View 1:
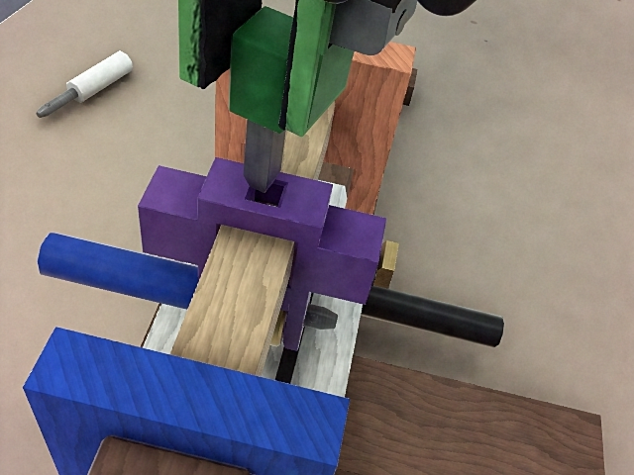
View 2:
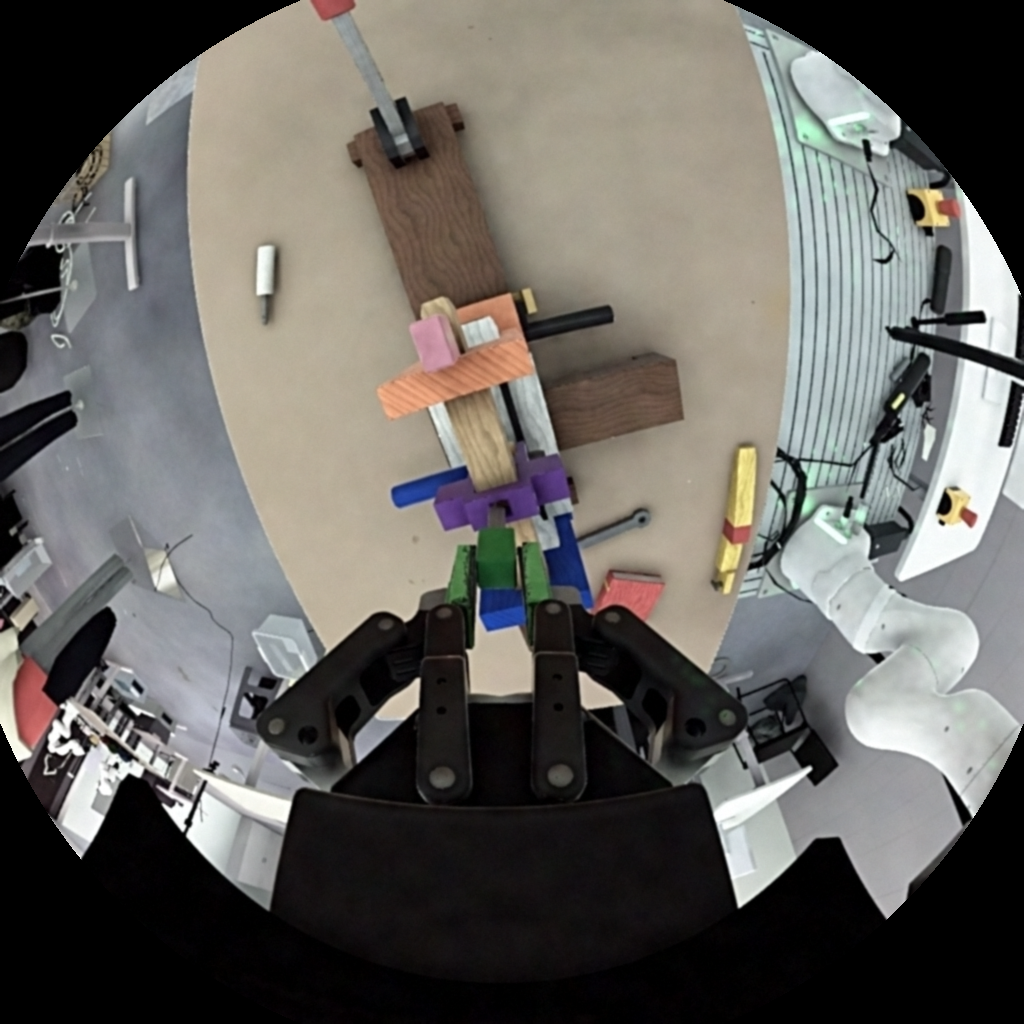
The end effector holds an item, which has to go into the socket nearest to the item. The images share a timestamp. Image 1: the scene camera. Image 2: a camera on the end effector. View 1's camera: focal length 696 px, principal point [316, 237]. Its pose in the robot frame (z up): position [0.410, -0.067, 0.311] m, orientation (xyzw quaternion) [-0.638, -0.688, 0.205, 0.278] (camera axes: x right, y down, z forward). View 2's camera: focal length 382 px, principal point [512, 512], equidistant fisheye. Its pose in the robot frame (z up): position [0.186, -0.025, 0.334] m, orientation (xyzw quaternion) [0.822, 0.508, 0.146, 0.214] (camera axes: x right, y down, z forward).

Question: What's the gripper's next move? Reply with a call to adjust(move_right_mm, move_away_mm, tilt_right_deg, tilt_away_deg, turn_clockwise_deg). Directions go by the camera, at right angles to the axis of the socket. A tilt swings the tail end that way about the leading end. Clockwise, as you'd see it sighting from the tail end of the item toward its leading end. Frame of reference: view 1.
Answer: adjust(1.8, -1.0, 0, 0, -16)
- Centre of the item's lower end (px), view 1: [260, 184]
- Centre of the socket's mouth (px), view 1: [266, 190]
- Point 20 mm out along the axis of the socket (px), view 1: [271, 139]
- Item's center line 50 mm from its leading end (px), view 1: [275, 35]
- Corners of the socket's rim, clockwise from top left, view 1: [255, 176], [286, 183], [278, 205], [246, 198]
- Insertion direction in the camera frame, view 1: [-0.12, 0.64, 0.76]
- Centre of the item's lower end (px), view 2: [497, 510]
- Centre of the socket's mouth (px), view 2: [501, 509]
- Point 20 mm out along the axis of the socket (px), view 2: [501, 530]
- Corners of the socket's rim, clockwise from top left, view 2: [489, 504], [507, 499], [512, 514], [495, 519]
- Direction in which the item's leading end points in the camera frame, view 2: [-0.03, -0.50, 0.87]
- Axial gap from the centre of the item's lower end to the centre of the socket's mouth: 0.001 m
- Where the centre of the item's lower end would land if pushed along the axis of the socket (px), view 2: [497, 509]
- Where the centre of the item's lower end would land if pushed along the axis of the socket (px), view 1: [260, 187]
